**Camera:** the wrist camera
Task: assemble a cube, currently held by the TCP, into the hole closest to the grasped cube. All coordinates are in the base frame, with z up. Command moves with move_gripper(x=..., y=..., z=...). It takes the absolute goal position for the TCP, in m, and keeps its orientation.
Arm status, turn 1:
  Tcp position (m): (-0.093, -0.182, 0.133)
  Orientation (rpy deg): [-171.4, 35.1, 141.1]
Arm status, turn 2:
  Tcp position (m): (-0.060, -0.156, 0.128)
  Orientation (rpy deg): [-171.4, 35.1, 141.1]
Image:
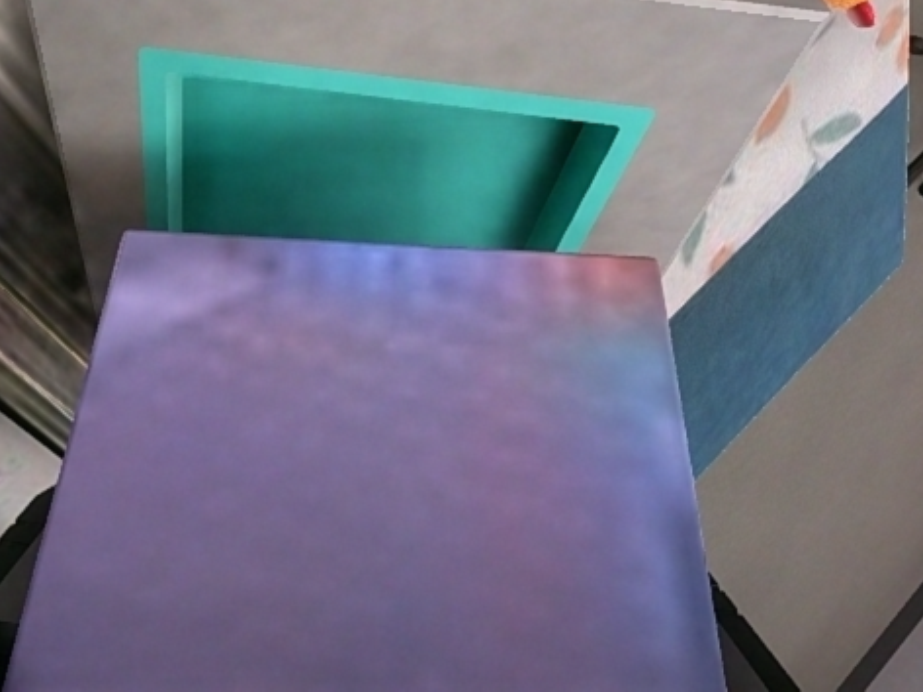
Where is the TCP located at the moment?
(-0.060, -0.156, 0.128)
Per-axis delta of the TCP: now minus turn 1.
(0.033, 0.026, -0.005)
